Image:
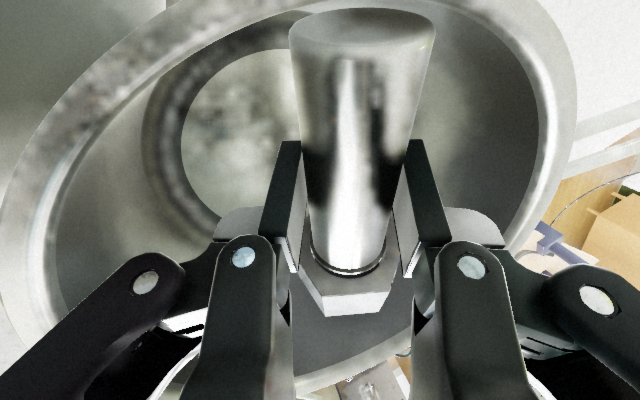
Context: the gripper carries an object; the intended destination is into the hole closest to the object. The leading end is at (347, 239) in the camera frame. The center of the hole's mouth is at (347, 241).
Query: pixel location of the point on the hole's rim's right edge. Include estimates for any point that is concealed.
(386, 244)
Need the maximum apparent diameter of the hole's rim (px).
77 px
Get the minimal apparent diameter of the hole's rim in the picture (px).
69 px
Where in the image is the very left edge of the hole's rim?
(310, 237)
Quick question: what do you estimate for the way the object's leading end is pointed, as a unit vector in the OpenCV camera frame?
[0.05, 0.67, 0.74]
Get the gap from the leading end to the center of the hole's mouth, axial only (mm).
4 mm
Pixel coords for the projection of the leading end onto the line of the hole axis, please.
(348, 236)
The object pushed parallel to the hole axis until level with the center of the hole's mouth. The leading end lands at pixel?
(347, 243)
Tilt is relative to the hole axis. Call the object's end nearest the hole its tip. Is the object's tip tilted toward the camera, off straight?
Yes.
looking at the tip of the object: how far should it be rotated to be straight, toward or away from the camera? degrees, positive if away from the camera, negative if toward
+6°
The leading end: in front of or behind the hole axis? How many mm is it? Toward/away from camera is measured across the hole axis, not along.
in front, 2 mm
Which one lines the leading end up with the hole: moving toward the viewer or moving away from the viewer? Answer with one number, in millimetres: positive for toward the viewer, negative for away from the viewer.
-2
